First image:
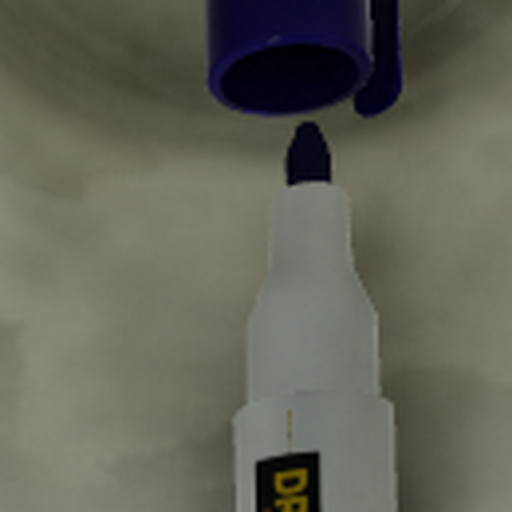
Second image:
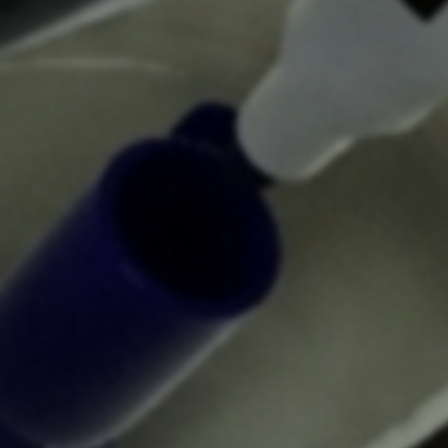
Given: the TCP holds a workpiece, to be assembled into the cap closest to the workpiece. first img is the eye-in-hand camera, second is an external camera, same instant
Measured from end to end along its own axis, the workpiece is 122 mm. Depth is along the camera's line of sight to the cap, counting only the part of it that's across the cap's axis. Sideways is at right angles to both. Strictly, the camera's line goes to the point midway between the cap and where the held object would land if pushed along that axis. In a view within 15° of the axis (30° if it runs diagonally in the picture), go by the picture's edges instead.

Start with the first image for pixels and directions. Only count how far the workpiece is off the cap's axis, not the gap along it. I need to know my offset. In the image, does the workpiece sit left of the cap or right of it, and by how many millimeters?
Right of it, 1.6 mm
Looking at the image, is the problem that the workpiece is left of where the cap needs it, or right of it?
It's right of it.
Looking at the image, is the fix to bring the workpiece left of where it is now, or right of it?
The fix is to bring it left.
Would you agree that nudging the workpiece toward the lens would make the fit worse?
No
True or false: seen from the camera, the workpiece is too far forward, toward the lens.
False
